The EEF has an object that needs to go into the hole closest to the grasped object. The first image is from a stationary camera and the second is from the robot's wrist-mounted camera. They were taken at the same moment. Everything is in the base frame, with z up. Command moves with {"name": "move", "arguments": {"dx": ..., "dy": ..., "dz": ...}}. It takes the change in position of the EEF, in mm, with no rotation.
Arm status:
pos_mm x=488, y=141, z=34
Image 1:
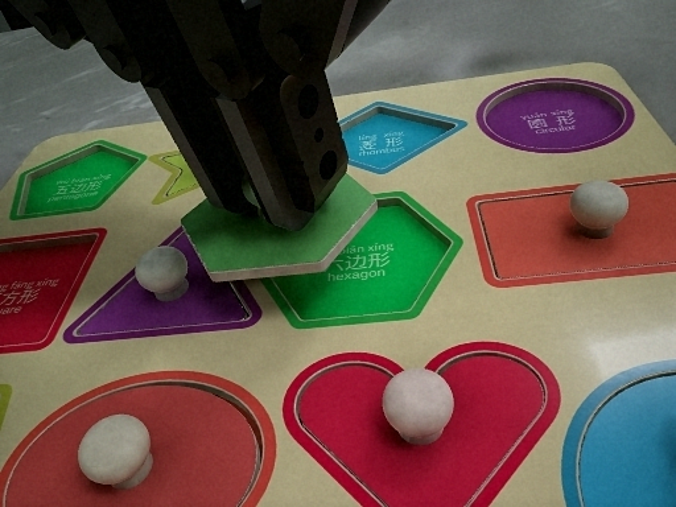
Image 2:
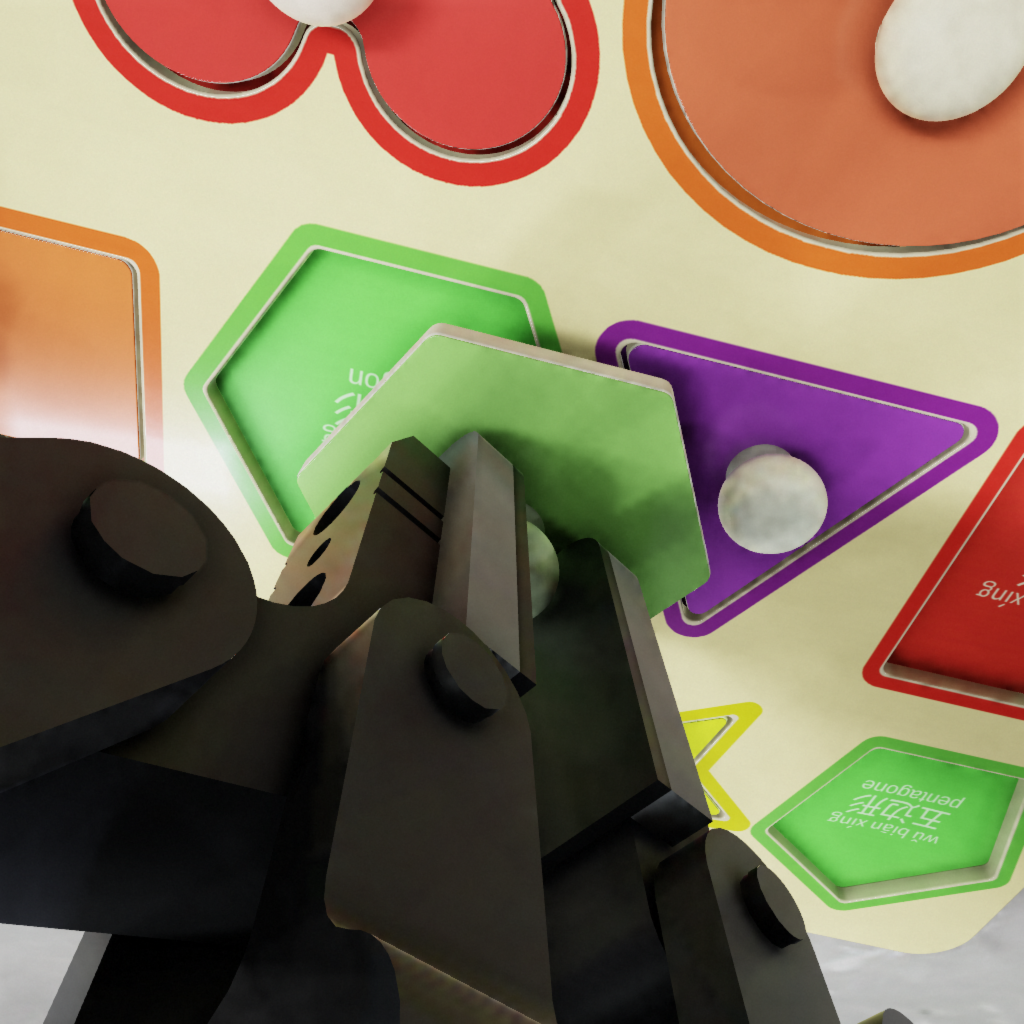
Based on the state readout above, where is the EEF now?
x=488, y=141, z=34
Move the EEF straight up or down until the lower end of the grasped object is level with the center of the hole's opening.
{"name": "move", "arguments": {"dx": 0, "dy": 0, "dz": -15}}
